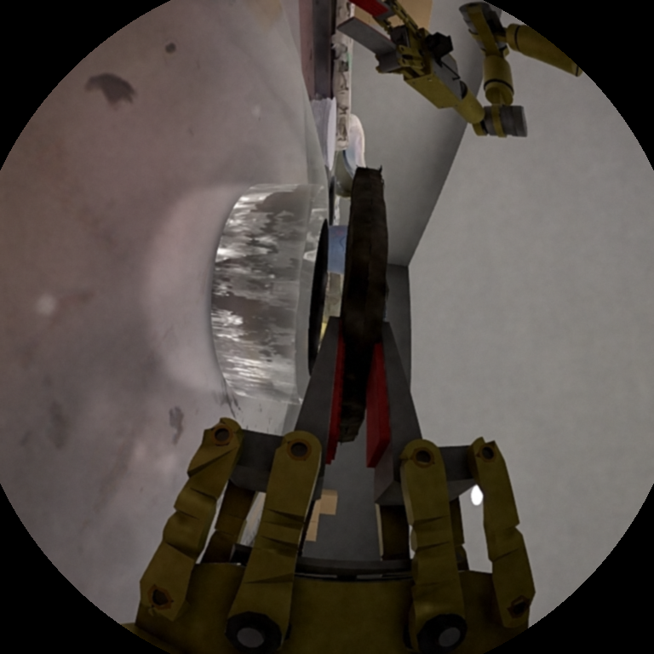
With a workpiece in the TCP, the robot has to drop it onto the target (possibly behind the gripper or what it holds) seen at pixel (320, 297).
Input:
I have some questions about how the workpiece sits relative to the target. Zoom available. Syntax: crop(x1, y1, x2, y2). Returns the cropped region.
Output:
crop(80, 50, 480, 450)
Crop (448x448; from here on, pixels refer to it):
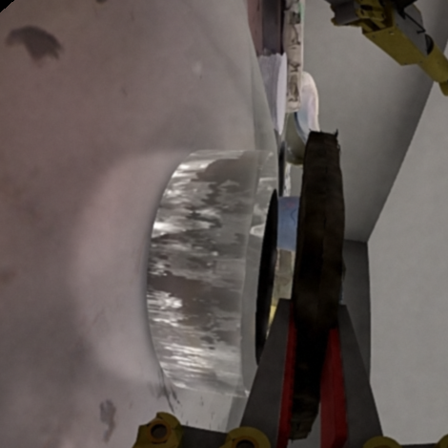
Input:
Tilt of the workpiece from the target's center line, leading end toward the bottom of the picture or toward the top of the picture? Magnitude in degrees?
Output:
0°
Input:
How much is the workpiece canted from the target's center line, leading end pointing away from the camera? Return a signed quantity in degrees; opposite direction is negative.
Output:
0
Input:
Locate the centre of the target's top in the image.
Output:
[269, 277]
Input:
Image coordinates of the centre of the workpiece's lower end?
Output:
[290, 289]
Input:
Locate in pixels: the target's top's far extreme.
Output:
[274, 279]
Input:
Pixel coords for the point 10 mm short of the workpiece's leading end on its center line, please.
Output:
[305, 291]
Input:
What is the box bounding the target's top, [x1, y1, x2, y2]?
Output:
[255, 189, 278, 366]
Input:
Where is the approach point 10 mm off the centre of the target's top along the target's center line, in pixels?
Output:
[282, 278]
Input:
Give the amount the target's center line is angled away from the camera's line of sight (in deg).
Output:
86
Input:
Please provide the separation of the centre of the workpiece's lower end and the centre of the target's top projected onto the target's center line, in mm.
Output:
17.4
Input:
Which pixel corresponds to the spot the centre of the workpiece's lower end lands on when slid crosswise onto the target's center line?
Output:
[291, 279]
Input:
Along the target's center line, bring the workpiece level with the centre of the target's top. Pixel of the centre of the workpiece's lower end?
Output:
[266, 287]
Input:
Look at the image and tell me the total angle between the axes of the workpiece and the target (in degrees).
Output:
0
